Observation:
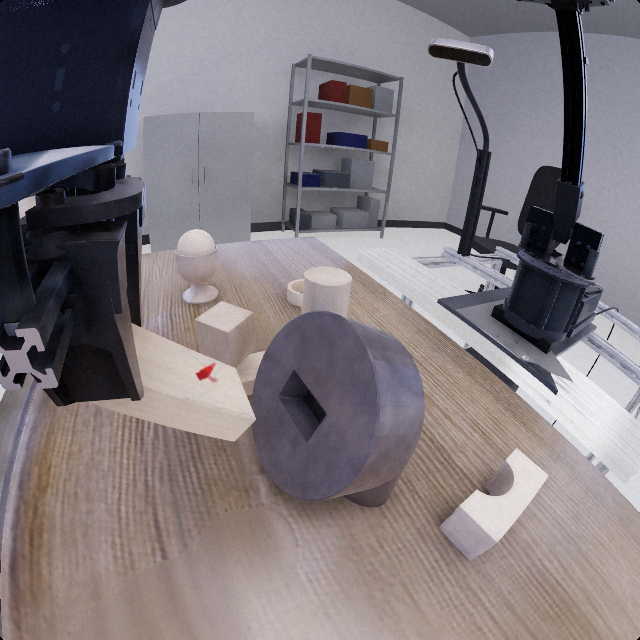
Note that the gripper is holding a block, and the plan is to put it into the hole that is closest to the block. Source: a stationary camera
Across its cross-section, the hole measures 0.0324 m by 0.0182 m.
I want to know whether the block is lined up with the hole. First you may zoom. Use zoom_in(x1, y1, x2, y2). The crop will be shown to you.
zoom_in(80, 260, 380, 560)
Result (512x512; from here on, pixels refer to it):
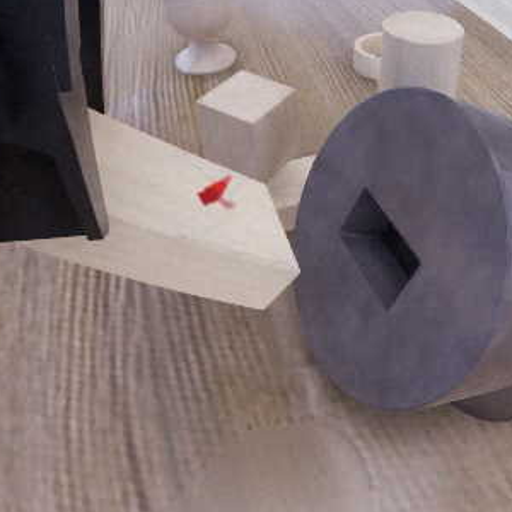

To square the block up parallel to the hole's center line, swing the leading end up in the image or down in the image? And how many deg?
up, 8 degrees

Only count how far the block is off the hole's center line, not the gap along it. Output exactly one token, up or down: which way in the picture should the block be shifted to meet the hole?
up

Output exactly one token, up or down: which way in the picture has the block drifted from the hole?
down

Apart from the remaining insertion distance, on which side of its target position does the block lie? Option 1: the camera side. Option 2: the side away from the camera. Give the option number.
2

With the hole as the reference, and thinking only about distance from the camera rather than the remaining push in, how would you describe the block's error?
Further from the camera than the target

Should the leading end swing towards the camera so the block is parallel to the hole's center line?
yes

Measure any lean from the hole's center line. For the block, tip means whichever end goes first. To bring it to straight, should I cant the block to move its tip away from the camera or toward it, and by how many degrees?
Tip toward the camera, 9°

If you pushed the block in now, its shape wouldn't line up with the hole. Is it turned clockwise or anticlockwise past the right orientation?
It's turned clockwise past it.

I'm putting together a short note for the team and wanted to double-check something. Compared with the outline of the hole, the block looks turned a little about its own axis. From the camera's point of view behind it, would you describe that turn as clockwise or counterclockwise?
Clockwise
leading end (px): (265, 245)
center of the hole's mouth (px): (375, 246)
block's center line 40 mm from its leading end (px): (115, 196)
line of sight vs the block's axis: 54 degrees
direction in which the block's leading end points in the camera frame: [0.60, 0.39, 0.69]
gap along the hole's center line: 32.5 mm
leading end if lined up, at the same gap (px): (270, 237)
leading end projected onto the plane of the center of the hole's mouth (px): (369, 253)
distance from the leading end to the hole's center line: 3.2 mm
